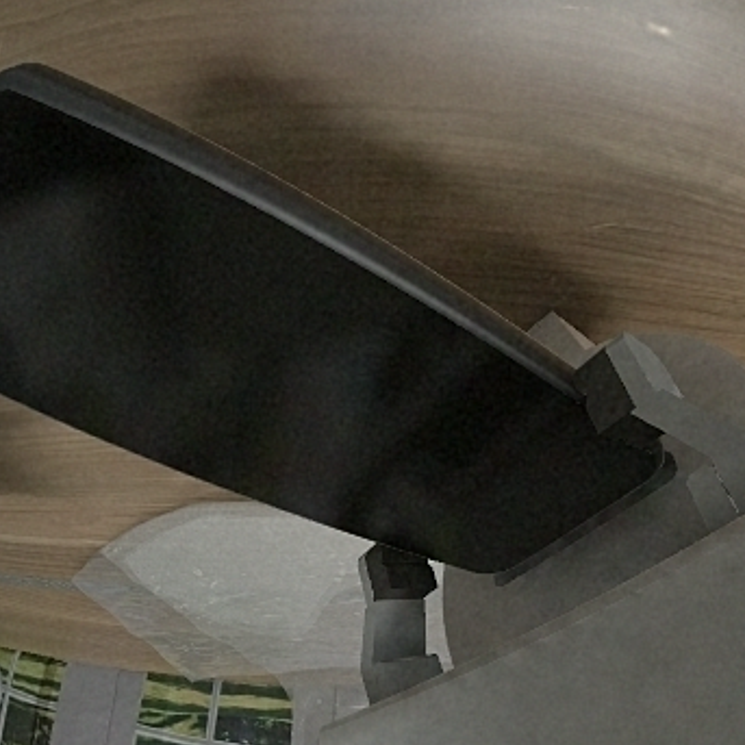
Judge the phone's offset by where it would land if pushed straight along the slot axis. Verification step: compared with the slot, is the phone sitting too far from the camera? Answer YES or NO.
NO
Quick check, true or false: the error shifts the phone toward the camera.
True
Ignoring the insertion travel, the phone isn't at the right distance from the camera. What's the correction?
Move it farther from the camera.
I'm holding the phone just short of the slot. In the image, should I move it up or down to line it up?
down
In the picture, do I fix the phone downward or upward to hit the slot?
Fix it downward in the picture.
